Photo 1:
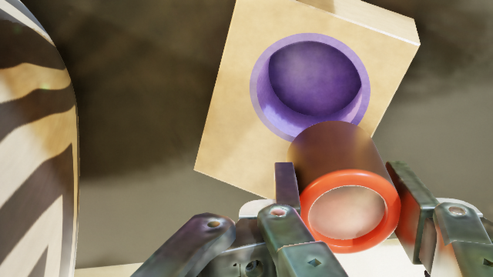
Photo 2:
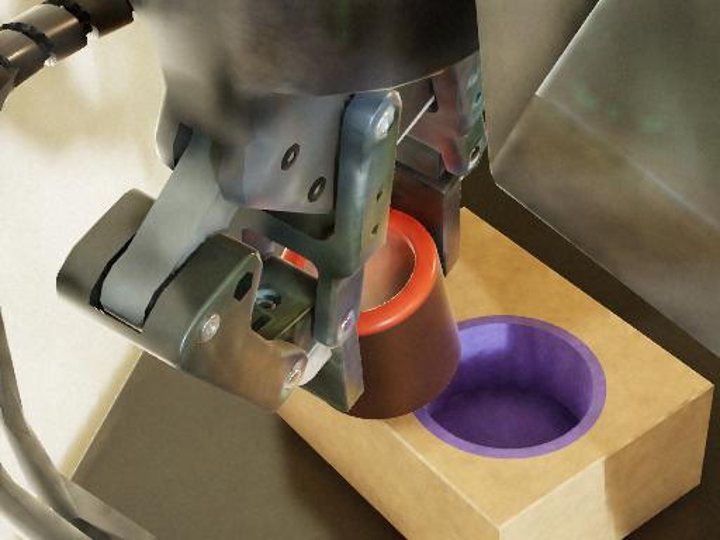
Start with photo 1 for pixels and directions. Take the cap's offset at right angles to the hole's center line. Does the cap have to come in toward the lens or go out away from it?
in

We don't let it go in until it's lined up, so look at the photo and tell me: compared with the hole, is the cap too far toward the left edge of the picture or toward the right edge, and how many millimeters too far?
Toward the right edge, 16 mm

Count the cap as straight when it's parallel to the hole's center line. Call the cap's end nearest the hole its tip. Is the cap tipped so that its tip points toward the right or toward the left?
Its tip points toward the left.

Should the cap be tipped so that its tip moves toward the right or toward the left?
Its tip should move toward the right.

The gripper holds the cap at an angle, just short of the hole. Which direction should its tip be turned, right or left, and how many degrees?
Right, 13.1 degrees
